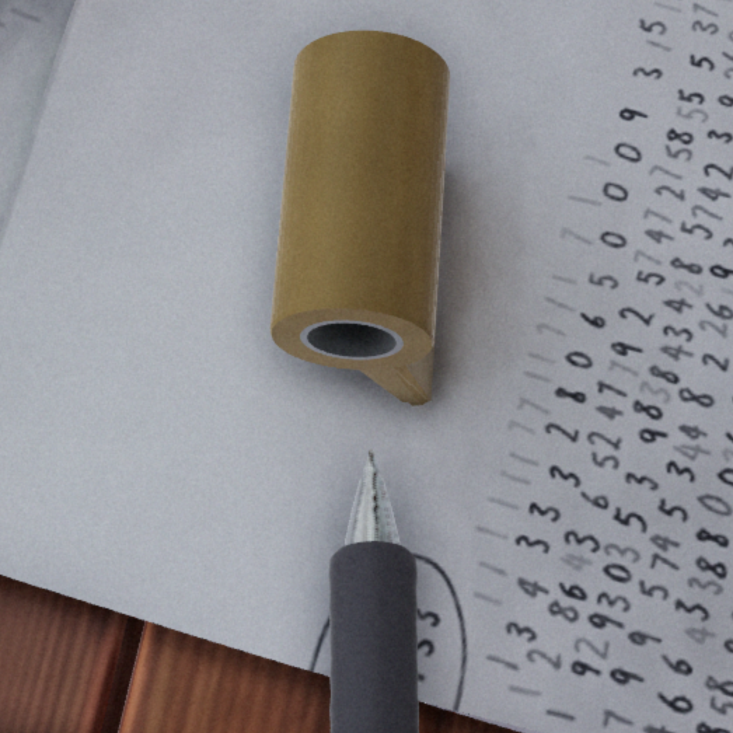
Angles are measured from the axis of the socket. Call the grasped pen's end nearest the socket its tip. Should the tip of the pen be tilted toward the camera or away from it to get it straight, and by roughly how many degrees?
Toward the camera, 8°

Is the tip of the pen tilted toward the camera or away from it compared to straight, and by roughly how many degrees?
Away from the camera, 8°

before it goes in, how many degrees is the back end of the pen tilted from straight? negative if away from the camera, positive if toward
+8°

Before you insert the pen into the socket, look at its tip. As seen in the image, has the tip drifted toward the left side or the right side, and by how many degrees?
The left side, 4 degrees

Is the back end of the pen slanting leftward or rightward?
It slants rightward.

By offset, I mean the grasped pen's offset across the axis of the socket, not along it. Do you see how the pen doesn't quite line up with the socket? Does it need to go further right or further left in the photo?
It needs to go further left.

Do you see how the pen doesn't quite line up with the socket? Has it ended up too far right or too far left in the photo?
It's ended up too far right.
